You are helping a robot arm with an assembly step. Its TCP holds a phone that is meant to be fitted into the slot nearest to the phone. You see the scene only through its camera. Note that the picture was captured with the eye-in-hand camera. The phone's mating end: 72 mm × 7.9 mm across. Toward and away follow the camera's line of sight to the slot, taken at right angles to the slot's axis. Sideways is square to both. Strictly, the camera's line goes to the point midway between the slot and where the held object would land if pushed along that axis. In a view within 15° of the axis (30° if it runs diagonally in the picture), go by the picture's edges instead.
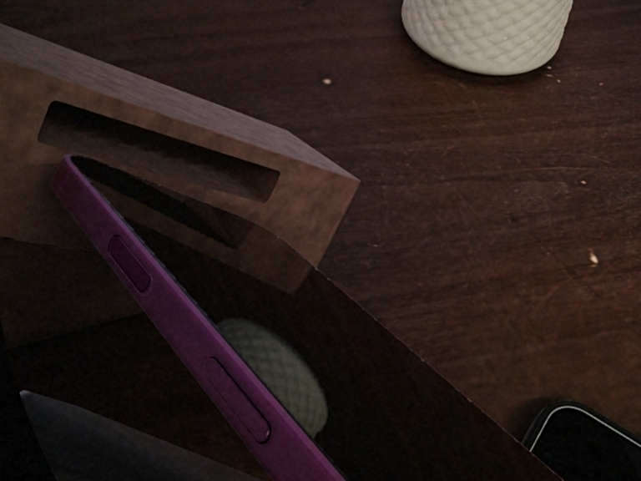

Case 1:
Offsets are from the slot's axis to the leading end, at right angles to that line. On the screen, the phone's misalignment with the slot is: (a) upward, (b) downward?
(b) downward

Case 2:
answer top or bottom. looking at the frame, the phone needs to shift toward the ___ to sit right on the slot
top

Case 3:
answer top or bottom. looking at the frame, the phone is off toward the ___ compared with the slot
bottom

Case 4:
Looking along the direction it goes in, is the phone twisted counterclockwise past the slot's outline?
No.

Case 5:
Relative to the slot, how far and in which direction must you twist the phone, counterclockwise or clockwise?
Twist it 6° counterclockwise.

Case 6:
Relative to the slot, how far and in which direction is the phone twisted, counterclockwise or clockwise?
It's twisted 6° clockwise.
